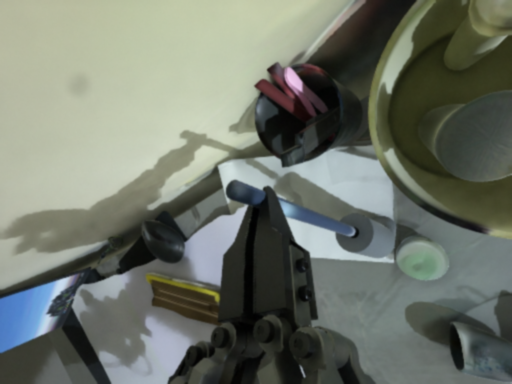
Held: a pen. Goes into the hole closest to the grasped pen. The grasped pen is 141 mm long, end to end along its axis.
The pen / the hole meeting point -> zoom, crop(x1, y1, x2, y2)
crop(310, 170, 410, 270)
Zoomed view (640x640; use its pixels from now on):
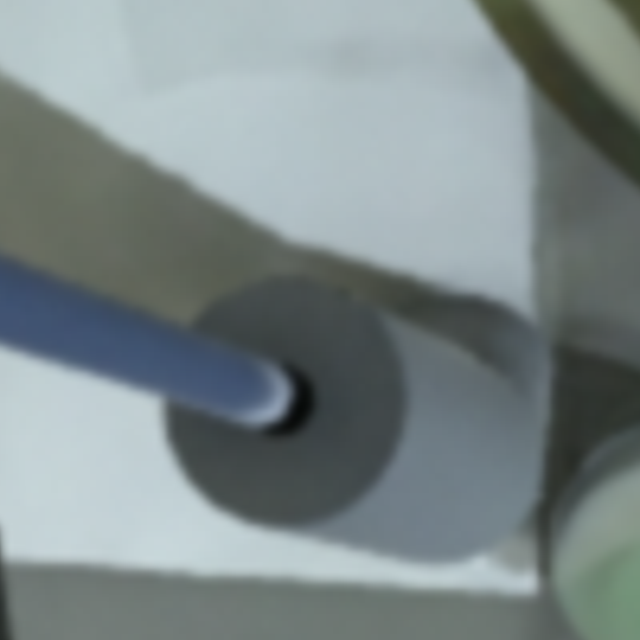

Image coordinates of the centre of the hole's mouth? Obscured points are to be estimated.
(278, 399)

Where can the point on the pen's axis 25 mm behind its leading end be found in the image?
(184, 365)

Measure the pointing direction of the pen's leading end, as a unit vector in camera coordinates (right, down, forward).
[0.62, 0.24, 0.75]

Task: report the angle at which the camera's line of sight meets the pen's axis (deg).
20

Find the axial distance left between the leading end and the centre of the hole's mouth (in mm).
5.7

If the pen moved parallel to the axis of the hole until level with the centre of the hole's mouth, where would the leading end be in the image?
(278, 399)

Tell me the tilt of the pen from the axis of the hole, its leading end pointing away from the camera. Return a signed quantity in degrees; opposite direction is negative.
5

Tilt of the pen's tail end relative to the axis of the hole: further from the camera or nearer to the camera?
nearer

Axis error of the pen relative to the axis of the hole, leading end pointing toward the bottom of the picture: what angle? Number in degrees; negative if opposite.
0

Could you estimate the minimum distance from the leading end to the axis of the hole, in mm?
0.1
